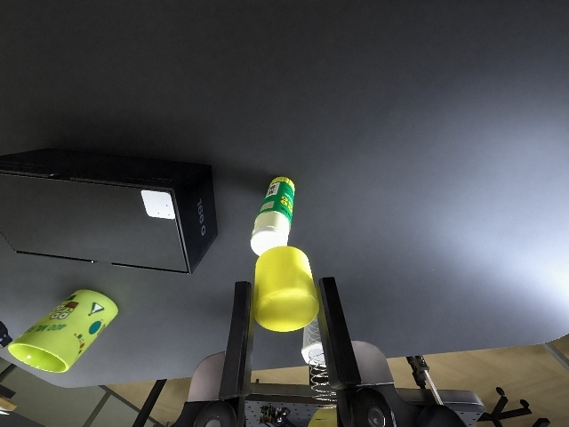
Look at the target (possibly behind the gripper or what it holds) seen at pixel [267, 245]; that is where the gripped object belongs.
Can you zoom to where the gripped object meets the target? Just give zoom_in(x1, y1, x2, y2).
zoom_in(180, 200, 330, 350)
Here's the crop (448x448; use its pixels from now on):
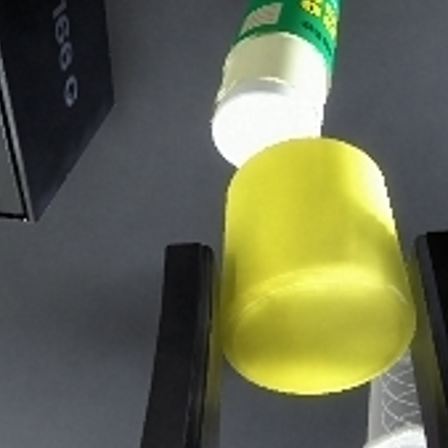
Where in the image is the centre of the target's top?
x=262, y=136
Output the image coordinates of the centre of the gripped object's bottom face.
x=306, y=199
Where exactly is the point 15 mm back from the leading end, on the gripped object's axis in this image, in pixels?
x=312, y=262
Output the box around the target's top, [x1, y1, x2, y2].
[210, 91, 315, 177]
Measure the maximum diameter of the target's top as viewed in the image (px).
106
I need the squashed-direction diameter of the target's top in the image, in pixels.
83
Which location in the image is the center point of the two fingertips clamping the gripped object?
x=313, y=263
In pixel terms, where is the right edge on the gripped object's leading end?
x=382, y=204
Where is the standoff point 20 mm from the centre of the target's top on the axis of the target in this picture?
x=247, y=197
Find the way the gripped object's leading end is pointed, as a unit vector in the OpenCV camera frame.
[-0.07, -0.49, 0.87]
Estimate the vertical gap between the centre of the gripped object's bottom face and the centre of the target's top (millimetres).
23.8
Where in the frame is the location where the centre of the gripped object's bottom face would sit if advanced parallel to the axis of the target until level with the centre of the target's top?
x=316, y=124
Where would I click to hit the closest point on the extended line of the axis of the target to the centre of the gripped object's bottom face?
x=243, y=210
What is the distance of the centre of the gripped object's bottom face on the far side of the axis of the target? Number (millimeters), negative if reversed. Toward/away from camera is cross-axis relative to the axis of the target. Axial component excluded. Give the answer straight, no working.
-6.3
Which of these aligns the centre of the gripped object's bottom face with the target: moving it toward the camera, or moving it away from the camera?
away
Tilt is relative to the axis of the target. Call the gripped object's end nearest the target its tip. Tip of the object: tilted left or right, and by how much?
Left by 9°
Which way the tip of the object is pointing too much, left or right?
It points too much to the left.
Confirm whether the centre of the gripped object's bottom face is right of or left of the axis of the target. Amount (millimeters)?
11.8 mm right
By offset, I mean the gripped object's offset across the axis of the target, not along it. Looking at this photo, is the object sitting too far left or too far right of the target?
It's sitting too far right.
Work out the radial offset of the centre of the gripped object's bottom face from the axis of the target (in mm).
13.4
